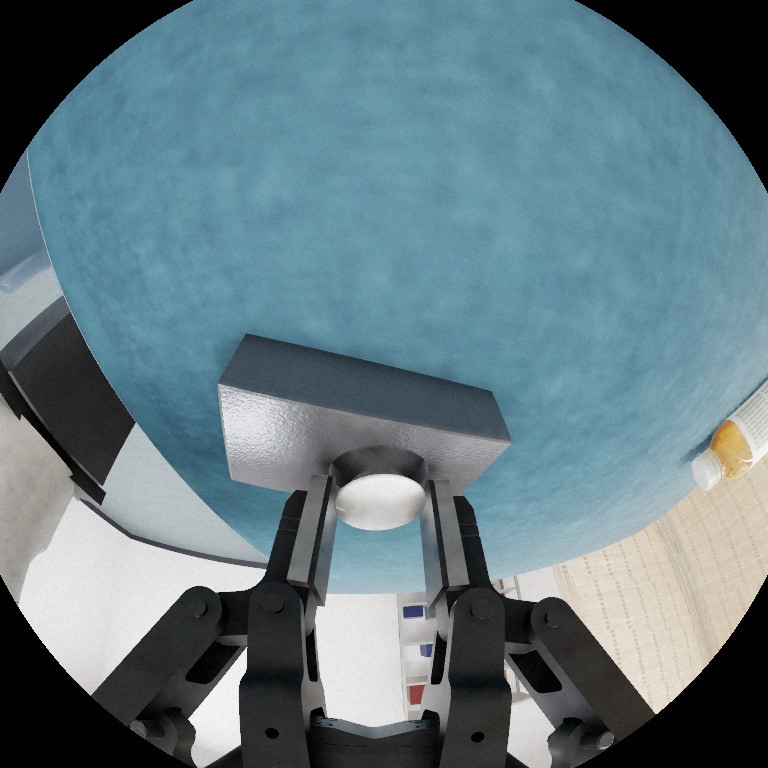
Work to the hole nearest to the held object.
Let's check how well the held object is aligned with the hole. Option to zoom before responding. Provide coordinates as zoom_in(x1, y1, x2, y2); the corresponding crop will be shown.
zoom_in(290, 380, 500, 590)
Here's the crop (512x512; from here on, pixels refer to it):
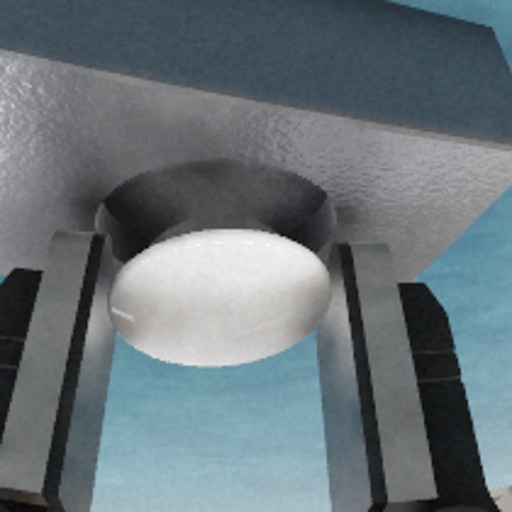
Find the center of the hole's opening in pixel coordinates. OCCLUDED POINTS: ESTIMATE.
(215, 230)
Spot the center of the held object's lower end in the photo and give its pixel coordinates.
(216, 263)
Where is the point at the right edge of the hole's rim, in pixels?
(335, 225)
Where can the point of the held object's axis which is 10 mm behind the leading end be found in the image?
(222, 323)
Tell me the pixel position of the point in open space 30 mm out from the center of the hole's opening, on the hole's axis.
(223, 442)
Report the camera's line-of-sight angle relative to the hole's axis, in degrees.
59 degrees
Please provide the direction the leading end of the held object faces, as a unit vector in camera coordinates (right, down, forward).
[-0.09, -0.51, 0.86]
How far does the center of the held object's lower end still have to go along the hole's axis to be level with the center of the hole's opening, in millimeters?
4.8 mm
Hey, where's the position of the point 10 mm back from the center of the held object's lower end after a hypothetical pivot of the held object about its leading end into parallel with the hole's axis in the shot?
(218, 330)
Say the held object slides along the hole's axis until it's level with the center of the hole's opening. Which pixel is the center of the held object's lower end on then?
(215, 233)
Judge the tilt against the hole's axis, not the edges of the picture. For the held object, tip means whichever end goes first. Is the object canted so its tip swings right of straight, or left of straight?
Left
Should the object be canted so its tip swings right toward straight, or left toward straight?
Right
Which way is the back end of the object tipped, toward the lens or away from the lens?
Toward the lens
